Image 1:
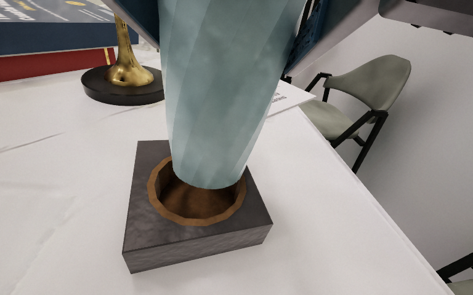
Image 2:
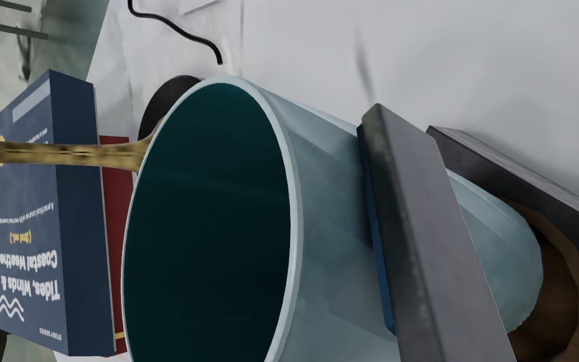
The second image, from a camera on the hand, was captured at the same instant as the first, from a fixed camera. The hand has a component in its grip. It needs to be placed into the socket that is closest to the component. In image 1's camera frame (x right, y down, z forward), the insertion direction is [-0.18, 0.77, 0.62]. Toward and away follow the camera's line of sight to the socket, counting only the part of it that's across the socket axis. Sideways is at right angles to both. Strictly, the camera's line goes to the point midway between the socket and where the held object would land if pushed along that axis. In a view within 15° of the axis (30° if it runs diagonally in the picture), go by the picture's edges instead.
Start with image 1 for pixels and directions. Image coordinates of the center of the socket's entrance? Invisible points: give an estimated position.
(199, 180)
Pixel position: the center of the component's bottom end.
(208, 166)
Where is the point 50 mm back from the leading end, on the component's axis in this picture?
(216, 110)
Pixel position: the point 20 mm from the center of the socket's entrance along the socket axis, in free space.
(201, 163)
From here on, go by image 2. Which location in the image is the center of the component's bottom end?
(468, 265)
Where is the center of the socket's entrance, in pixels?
(483, 292)
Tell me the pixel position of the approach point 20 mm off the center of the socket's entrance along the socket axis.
(462, 301)
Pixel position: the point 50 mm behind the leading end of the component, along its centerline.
(389, 259)
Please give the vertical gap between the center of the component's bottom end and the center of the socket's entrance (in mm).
7 mm
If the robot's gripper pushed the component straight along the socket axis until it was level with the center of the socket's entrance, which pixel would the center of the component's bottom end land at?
(476, 262)
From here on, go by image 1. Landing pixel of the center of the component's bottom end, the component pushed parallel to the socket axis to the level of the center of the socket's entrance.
(207, 172)
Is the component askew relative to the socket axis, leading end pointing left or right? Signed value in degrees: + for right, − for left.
-1
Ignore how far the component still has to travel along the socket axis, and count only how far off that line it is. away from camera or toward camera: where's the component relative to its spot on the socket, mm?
away from camera, 11 mm
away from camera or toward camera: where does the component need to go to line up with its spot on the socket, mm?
toward camera, 11 mm
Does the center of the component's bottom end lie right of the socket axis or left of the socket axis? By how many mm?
right, 6 mm
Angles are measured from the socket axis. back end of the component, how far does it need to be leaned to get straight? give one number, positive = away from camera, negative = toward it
-11°
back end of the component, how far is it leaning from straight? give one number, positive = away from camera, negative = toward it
+11°
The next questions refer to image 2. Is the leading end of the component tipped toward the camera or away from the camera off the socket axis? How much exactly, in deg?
toward, 2°
